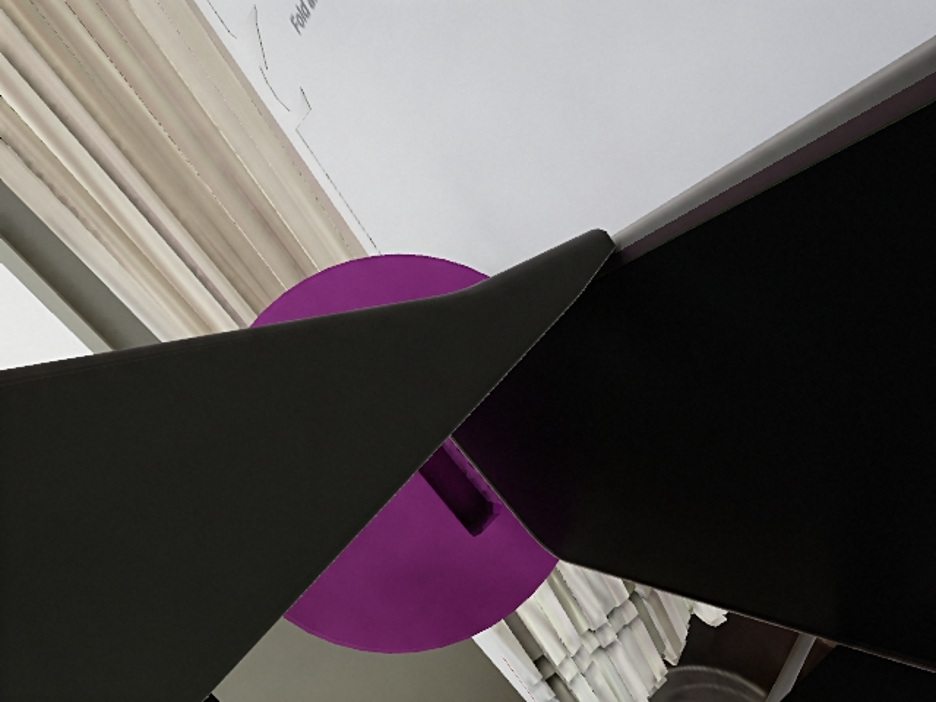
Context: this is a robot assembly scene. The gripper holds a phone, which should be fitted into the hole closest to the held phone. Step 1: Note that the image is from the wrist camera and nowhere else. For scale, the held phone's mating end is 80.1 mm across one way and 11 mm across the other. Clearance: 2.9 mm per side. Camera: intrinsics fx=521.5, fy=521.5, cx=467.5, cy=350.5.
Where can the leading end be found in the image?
[484, 458]
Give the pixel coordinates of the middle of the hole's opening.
[419, 438]
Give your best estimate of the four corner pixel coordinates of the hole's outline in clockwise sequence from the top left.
[329, 364], [365, 337], [505, 508], [475, 539]
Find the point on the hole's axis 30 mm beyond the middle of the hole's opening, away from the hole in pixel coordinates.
[440, 434]
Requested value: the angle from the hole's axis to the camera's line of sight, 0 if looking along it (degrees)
13.2
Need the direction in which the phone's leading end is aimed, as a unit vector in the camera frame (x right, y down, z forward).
[-0.39, 0.20, 0.90]
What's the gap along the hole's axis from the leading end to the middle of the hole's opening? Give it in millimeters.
Hard to tell when looking along the axis: probably 24 to 46 mm. A side view would settle it.
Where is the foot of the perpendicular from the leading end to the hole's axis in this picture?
[442, 434]
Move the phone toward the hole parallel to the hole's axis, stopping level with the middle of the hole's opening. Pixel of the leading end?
[455, 459]
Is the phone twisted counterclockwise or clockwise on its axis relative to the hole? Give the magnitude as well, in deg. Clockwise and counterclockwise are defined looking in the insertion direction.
1.3 deg counterclockwise
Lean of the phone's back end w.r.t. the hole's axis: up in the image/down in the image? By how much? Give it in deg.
0.3 deg up
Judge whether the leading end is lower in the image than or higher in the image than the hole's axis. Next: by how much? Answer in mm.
7.7 mm lower
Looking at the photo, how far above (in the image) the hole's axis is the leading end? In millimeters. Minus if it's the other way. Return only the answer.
-7.7
